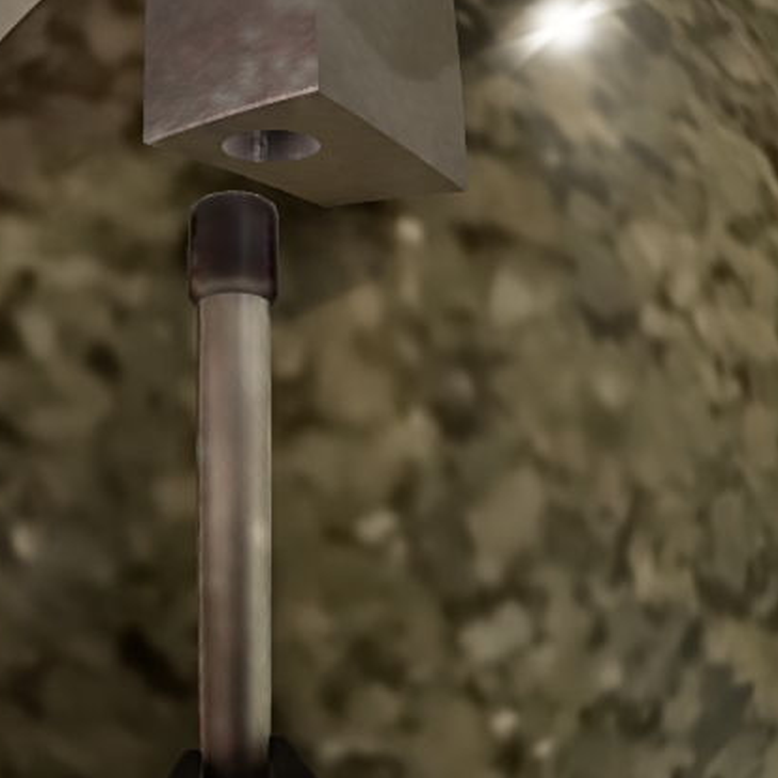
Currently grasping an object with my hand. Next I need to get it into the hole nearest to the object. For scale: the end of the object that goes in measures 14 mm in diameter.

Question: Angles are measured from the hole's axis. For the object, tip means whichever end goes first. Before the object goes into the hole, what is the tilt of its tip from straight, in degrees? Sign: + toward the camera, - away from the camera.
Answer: -12°
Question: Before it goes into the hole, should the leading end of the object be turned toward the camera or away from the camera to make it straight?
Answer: toward
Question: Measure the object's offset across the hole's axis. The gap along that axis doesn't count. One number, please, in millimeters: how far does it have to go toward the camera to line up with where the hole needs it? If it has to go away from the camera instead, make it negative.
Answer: +5.3 mm
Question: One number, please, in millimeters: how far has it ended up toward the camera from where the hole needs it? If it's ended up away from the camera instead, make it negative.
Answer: -5.3 mm
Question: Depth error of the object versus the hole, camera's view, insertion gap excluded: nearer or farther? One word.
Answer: farther
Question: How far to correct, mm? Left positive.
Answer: -6.0 mm
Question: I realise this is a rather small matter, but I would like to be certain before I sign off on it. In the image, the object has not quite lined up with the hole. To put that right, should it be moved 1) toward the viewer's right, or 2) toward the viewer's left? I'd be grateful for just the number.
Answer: 1
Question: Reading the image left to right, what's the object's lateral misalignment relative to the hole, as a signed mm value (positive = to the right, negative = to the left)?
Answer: -6.0 mm
